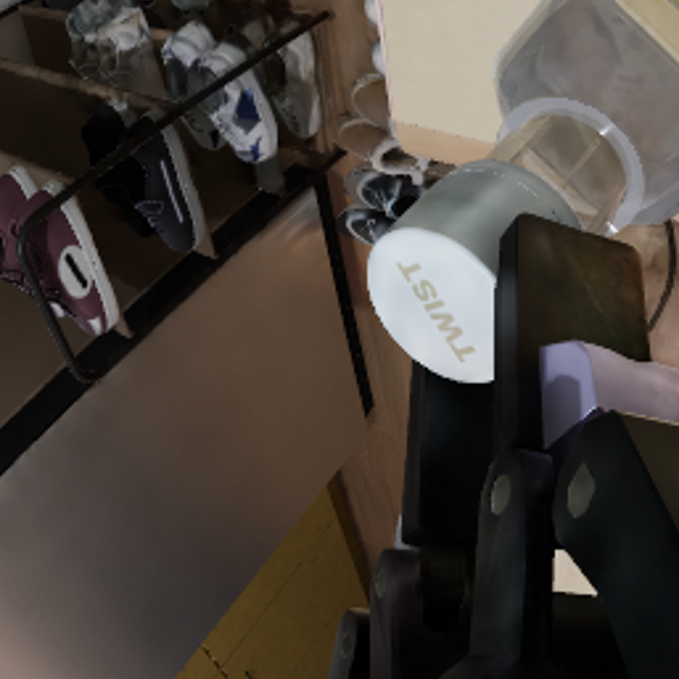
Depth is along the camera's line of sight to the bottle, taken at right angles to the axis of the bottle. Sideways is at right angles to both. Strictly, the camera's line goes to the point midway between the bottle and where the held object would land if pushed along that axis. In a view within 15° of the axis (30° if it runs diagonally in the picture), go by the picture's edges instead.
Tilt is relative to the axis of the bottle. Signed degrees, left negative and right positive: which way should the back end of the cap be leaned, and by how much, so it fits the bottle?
+5°
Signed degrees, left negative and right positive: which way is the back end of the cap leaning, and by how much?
-5°
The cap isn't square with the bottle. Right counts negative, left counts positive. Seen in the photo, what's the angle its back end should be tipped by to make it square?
-5°
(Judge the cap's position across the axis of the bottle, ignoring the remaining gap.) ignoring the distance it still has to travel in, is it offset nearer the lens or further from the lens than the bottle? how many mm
nearer the lens, 2 mm
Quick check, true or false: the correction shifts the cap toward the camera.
False
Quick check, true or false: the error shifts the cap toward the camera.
True
